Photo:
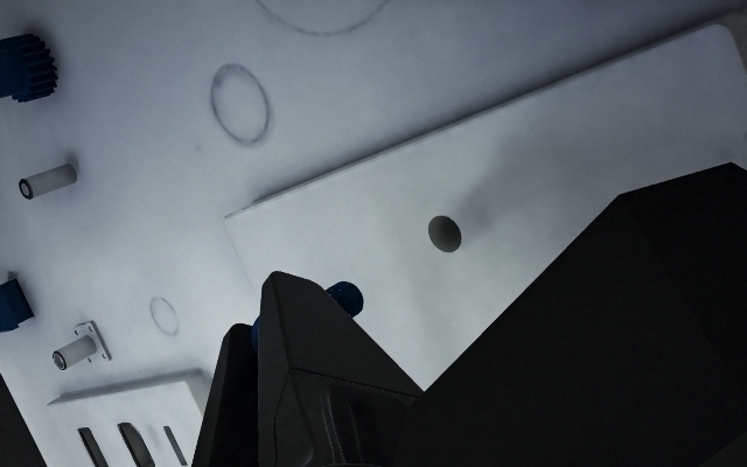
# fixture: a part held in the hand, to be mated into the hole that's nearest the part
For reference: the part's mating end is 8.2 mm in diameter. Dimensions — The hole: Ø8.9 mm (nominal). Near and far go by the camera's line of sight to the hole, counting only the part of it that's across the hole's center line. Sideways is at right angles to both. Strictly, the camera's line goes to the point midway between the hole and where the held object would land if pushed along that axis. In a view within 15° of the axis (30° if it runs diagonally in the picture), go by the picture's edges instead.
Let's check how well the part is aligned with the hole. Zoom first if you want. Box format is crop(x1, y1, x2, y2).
crop(310, 180, 520, 390)
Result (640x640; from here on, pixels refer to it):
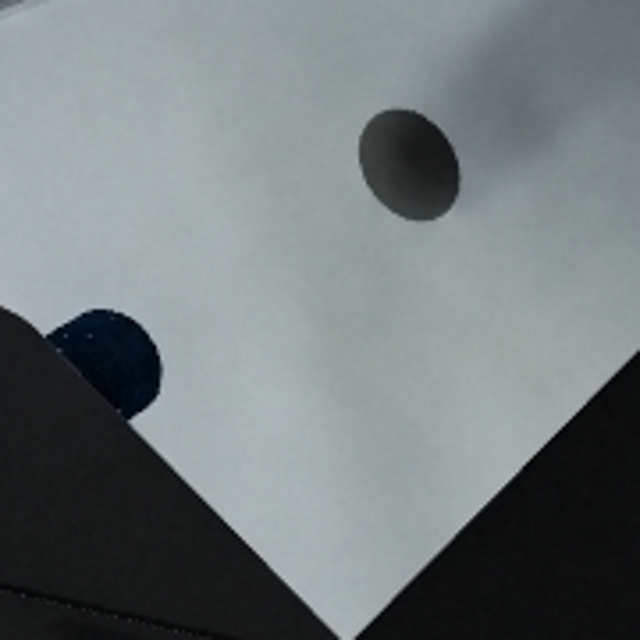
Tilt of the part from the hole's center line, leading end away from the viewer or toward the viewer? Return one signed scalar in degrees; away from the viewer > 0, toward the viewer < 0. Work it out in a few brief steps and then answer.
If it were straight, the part would be seen about 48° from end-on
It's seen about 34° from end-on
Its tail end leans 48 - 34 = 14° toward the viewer, so its leading end points away from the viewer
Answer: +14
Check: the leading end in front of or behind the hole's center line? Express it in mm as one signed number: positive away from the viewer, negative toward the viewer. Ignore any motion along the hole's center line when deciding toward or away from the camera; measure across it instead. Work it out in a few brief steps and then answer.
Leading end at (111, 362), hole at (407, 165)
Gap along the axis ≈ 27.7 mm
Pushed straight in, it lands at (329, 219)
Its miss has a component of 94.5 px away from the viewer
Scale that way ≈ 9.66 px/mm
Offset = 94.5 / 9.66 = 9.8 mm
Answer: +9.8
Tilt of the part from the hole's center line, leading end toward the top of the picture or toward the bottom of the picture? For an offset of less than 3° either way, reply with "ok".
ok
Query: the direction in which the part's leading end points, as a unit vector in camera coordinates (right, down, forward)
[0.44, -0.23, 0.87]
